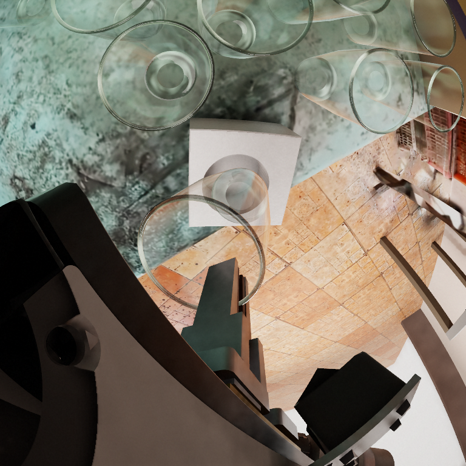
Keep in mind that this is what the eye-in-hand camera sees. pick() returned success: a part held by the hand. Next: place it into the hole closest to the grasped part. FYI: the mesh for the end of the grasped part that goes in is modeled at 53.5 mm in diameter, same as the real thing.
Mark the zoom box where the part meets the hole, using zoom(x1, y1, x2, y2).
zoom(130, 130, 380, 380)
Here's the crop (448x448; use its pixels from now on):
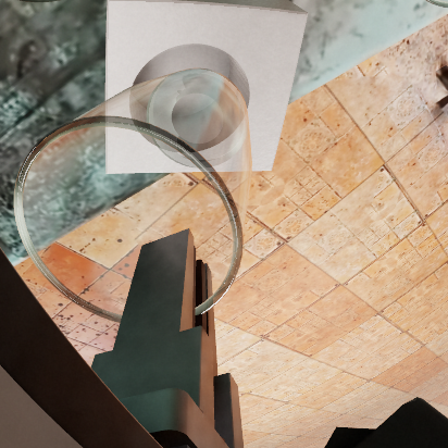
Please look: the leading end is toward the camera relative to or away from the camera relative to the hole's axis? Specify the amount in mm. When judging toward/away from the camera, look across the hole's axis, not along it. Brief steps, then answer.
Leading end at (199, 115), hole at (190, 101)
Gap along the axis ≈ 10.7 mm
Pushed straight in, it lands at (195, 105)
Its miss has a component of 4.8 px away from the camera
Scale that way ≈ 1.8 px/mm
Offset = 4.8 / 1.8 = 2.7 mm
=> Away, 2.7 mm
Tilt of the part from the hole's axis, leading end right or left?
Right
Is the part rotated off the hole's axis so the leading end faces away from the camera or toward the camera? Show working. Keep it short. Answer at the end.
Leading end at (199, 115)
50 mm back along its center line: (173, 153)
If it were straight, that would be at (225, 179)
The difference has a component of 35.6 px toward the camera
At about 2.19 px/mm, that's 35.6 / 2.19 = 16.3 mm
Its tail end leans asin(16.3 / 50) = 19° that way, so its leading end points away from the camera
=> Away
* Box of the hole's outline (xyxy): [129, 43, 249, 152]
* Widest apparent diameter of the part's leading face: 97 px
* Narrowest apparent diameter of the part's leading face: 91 px
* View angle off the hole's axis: 29°
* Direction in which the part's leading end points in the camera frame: [0.22, -0.42, 0.88]
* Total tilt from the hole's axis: 25°
